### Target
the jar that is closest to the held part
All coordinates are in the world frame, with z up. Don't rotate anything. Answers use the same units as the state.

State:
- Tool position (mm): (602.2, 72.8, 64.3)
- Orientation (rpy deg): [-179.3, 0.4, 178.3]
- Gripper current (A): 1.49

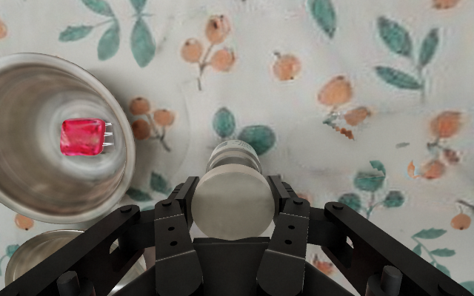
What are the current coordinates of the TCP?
(602.2, 72.8, 64.3)
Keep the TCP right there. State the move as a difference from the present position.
(0.0, 0.0, 0.0)
